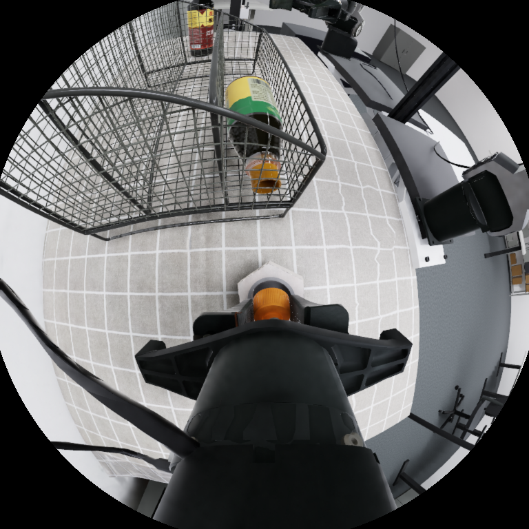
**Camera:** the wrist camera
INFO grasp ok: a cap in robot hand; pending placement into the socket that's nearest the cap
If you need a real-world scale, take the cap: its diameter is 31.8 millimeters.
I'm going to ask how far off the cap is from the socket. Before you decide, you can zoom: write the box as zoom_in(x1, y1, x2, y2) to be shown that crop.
zoom_in(220, 250, 320, 350)
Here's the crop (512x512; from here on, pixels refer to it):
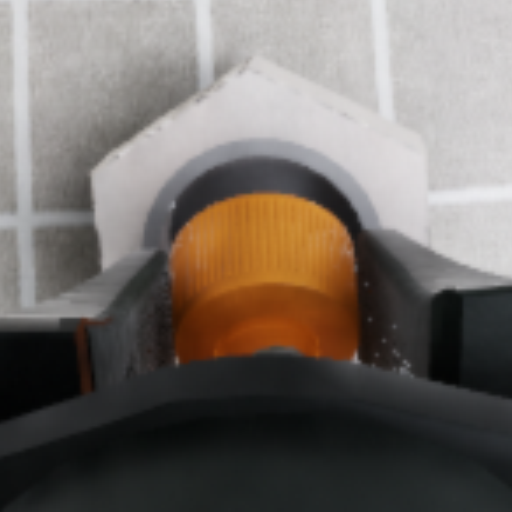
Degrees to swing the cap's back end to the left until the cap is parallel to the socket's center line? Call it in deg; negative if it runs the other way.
11.9
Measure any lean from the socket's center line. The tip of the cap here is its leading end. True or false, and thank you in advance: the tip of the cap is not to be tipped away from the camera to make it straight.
False
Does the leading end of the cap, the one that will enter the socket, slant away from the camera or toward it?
toward
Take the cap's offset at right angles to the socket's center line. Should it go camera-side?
No.
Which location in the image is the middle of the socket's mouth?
(262, 258)
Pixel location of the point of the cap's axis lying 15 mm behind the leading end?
(266, 326)
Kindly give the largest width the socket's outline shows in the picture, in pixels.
209 px
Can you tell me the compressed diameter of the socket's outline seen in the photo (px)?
196 px
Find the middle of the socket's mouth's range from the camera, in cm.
17.6 cm
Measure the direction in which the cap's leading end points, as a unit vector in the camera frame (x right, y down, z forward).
[-0.02, -0.53, 0.85]
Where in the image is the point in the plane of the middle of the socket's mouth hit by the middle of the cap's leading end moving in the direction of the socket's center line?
(265, 249)
